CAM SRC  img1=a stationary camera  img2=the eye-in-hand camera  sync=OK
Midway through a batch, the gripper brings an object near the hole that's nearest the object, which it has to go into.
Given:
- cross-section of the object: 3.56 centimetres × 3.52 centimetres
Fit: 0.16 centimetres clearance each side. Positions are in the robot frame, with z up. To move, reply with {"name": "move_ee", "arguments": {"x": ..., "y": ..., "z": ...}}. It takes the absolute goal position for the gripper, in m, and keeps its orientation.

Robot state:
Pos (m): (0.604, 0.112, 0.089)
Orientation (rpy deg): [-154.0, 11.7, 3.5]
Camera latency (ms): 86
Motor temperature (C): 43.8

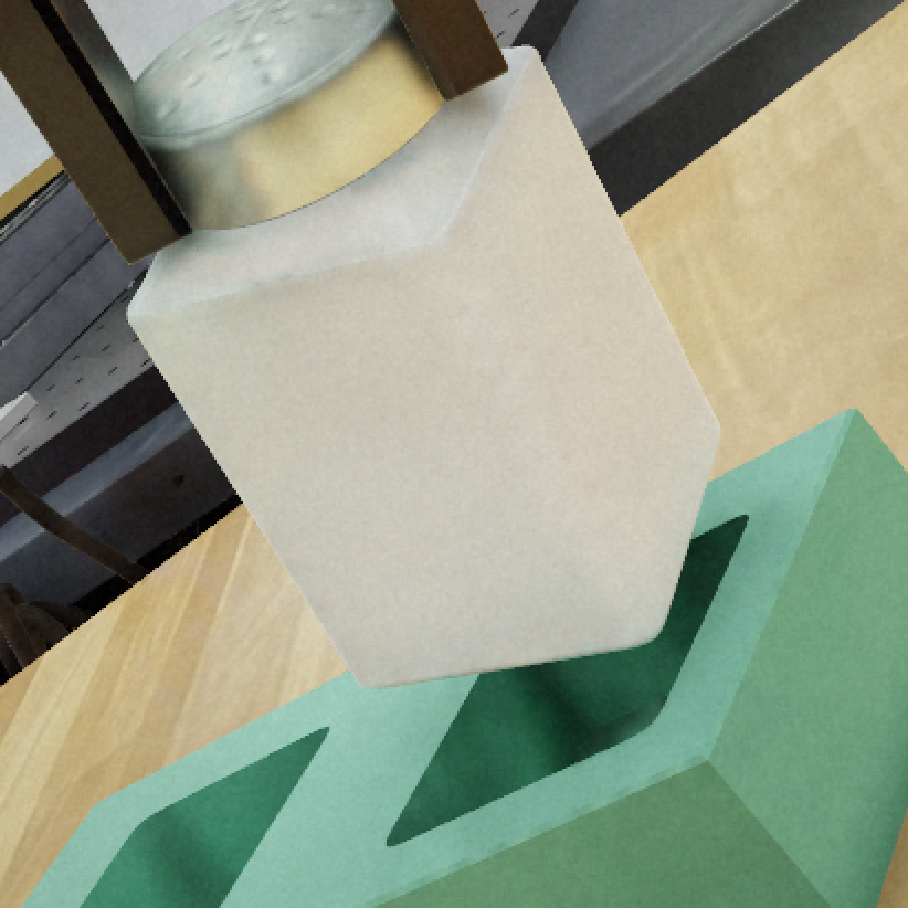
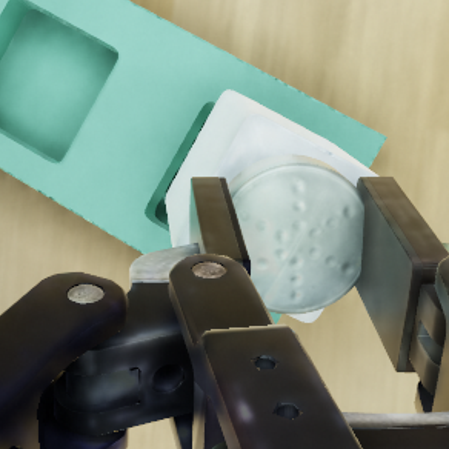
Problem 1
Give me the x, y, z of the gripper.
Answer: (0.604, 0.112, 0.089)
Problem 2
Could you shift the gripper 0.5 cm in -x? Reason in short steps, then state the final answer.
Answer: Now at (0.604, 0.112, 0.089)
Move by (-0.005, 0.000, 0.000)
x: 0.604 - 0.005 = 0.599
y: 0.112 + 0.000 = 0.112
z: 0.089 + 0.000 = 0.089
Final answer: {"name": "move_ee", "arguments": {"x": 0.599, "y": 0.112, "z": 0.089}}
